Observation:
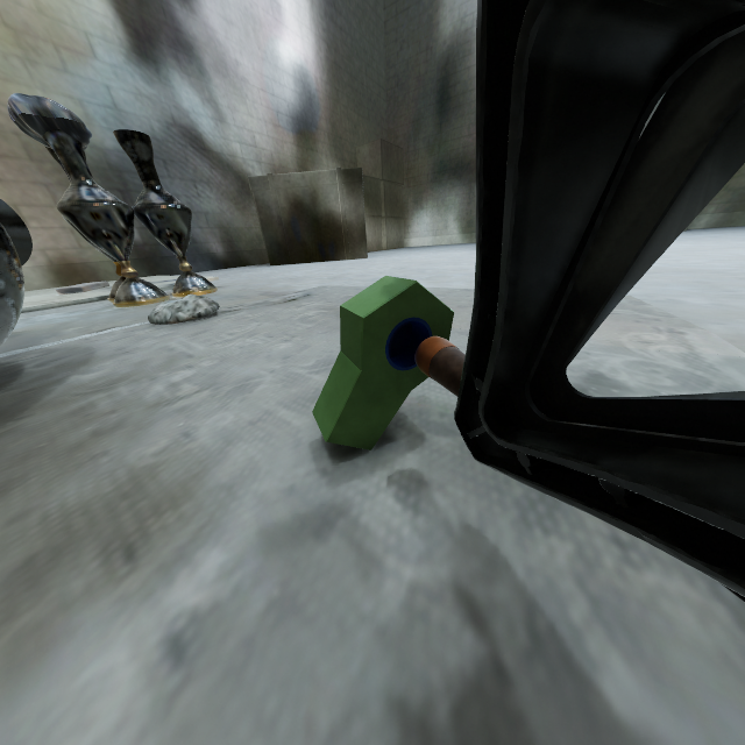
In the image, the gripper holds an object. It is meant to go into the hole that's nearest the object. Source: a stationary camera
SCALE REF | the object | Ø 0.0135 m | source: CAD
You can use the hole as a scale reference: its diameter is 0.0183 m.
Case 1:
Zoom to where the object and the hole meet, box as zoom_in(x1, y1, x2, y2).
zoom_in(340, 280, 470, 410)
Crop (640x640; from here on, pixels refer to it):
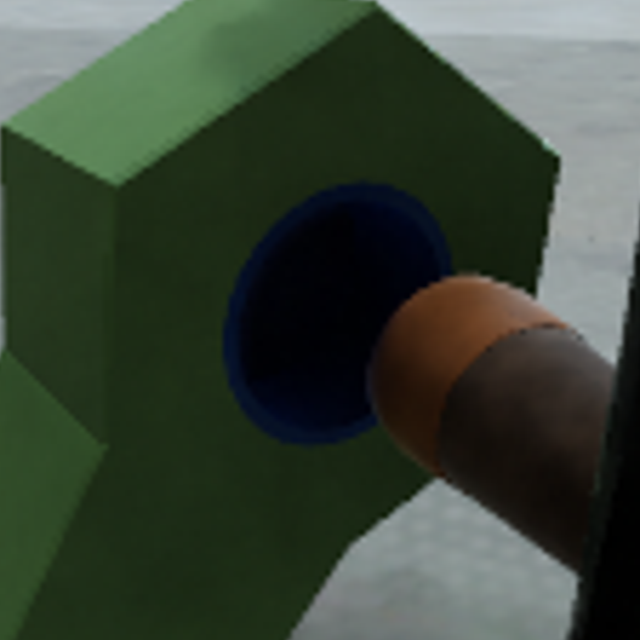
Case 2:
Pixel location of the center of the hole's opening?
[342, 319]
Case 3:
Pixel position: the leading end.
[433, 351]
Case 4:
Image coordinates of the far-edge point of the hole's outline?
[420, 361]
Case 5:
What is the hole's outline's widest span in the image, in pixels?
244 px
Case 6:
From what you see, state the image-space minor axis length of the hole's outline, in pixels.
185 px
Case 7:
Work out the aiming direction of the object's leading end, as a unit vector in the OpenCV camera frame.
[-0.35, -0.47, 0.81]
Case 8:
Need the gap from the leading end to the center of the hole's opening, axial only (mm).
7.9 mm
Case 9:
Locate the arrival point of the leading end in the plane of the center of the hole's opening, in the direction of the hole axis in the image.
[370, 317]
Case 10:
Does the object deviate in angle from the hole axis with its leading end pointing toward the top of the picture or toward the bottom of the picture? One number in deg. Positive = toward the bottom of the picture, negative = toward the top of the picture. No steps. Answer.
-6
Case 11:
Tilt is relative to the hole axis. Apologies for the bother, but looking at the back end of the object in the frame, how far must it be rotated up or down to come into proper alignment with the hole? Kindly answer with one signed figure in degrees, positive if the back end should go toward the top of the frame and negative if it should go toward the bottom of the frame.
+6°
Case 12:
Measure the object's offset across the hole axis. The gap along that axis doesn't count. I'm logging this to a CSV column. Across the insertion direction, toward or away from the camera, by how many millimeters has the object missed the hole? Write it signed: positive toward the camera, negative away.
-2.3
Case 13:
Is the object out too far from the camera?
Yes
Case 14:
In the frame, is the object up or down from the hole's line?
It's up from the line in the frame.
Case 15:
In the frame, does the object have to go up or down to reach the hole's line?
It has to go down in the frame.
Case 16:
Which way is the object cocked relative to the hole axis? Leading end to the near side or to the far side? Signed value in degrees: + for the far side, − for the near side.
+3
